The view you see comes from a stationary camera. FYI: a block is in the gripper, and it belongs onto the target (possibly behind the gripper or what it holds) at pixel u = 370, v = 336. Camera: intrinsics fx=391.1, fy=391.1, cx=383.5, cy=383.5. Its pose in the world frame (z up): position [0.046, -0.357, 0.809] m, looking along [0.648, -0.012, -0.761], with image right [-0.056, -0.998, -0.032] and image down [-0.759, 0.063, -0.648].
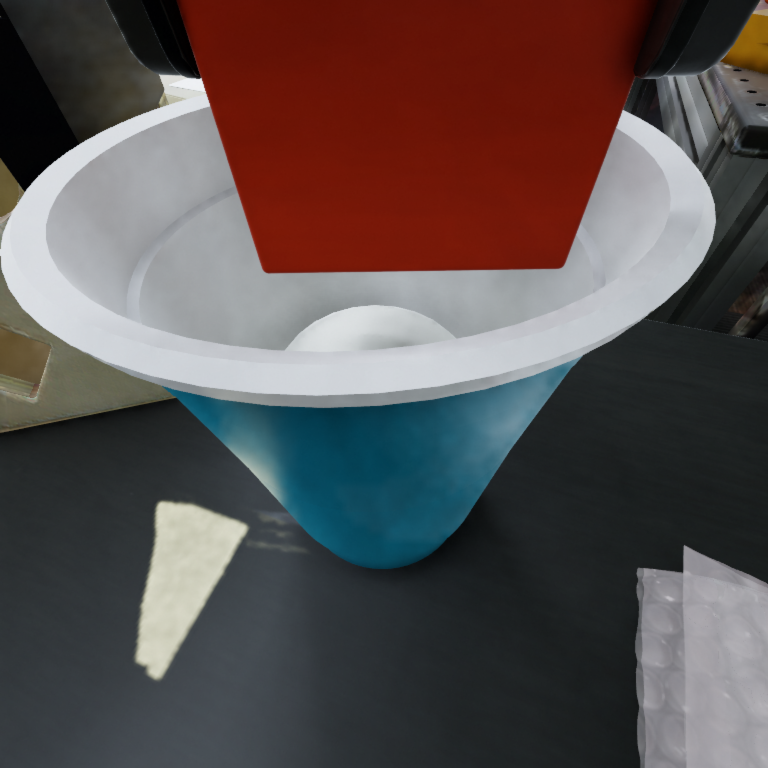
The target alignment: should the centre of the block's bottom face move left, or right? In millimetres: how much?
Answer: left, 8.8 mm
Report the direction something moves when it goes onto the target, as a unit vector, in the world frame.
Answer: [0.00, 0.00, -1.00]
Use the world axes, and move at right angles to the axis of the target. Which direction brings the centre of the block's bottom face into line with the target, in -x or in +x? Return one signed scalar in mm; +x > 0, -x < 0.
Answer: -0.5
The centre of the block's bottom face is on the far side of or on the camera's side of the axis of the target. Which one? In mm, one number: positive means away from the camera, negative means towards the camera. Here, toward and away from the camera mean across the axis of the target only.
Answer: 0.8
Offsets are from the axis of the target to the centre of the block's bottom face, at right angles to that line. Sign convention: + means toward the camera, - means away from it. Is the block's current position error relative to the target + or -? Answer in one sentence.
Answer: The error is -.
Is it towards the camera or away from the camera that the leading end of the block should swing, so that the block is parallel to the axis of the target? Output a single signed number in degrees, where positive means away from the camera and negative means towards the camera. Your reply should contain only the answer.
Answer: -1
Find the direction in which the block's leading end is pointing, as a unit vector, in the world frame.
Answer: [0.02, 0.00, -1.00]
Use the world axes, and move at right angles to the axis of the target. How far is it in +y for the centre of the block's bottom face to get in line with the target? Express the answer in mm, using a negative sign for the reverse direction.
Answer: 8.8
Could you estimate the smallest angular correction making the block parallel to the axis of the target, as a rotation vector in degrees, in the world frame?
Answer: [0, 1, 0]
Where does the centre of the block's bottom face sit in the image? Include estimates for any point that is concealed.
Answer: (408, 201)
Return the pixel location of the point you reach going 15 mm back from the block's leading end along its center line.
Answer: (410, 102)
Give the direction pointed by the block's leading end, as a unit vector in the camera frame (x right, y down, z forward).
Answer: [0.03, 0.63, 0.77]
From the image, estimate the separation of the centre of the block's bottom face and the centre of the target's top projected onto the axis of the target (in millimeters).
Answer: 31.6 mm
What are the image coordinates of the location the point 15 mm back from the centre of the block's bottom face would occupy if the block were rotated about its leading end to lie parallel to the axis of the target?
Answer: (410, 102)
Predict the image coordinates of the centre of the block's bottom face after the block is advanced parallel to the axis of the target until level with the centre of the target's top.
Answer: (406, 332)
